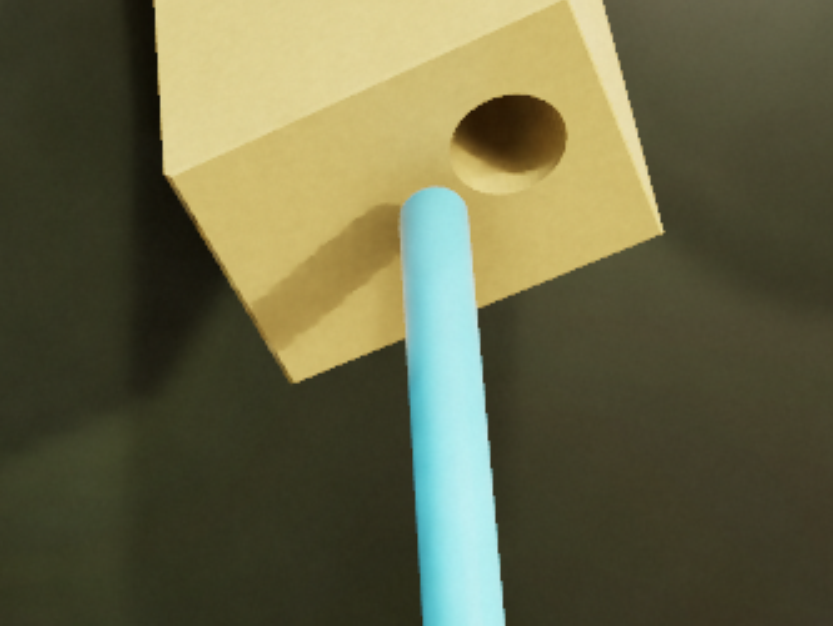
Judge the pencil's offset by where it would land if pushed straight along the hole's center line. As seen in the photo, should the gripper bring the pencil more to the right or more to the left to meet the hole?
It should bring it more to the right.
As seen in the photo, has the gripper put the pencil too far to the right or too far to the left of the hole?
It has put it too far to the left.
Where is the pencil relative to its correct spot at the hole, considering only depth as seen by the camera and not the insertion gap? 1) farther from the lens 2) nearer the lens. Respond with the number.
1
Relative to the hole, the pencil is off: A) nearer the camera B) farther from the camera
B
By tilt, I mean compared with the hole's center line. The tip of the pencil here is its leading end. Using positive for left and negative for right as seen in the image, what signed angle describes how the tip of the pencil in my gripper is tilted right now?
-3°
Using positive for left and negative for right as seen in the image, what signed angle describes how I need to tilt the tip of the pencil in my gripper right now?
3°
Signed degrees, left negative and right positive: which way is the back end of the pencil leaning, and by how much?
-3°
